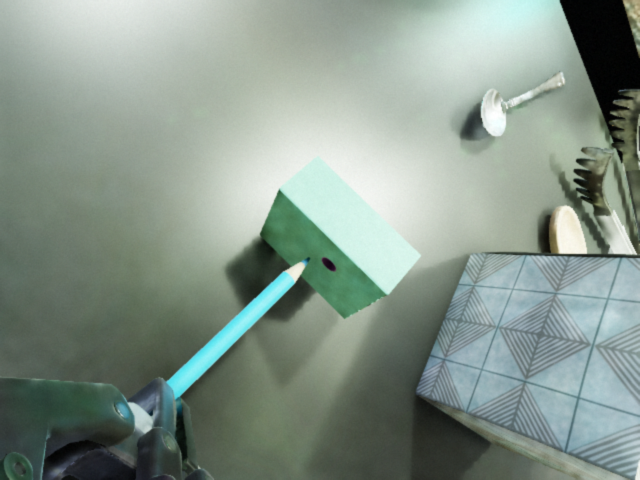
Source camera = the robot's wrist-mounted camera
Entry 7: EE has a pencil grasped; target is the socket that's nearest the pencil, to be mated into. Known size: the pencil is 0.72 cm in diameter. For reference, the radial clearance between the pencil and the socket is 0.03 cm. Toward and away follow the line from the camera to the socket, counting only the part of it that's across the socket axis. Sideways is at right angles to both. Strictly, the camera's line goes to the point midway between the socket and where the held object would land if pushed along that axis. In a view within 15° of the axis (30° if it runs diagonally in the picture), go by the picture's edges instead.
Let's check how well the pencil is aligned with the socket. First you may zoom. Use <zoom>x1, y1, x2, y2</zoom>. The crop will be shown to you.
<zoom>250, 210, 350, 310</zoom>
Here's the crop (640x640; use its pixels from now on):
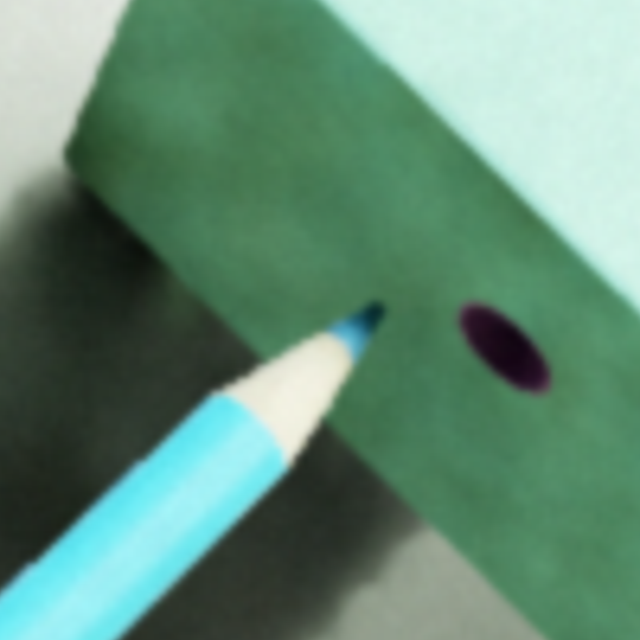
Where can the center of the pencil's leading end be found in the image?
[383, 305]
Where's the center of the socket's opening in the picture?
[504, 348]
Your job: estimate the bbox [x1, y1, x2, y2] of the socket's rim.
[462, 306, 547, 390]
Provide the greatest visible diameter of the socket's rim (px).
111
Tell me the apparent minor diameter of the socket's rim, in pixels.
47
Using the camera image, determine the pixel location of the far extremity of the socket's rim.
[487, 364]
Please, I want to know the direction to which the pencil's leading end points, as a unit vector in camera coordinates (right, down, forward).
[0.63, -0.60, 0.49]
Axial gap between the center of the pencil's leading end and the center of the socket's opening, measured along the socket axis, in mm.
3.5 mm
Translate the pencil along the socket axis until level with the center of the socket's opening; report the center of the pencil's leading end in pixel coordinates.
[414, 274]
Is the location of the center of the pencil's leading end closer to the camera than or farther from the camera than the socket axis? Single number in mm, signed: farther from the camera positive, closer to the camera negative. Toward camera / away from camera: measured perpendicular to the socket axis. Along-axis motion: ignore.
1.8
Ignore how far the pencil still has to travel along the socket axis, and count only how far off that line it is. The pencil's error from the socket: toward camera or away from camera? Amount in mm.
Away from camera, 1.8 mm.
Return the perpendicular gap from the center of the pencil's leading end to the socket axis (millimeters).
8.4
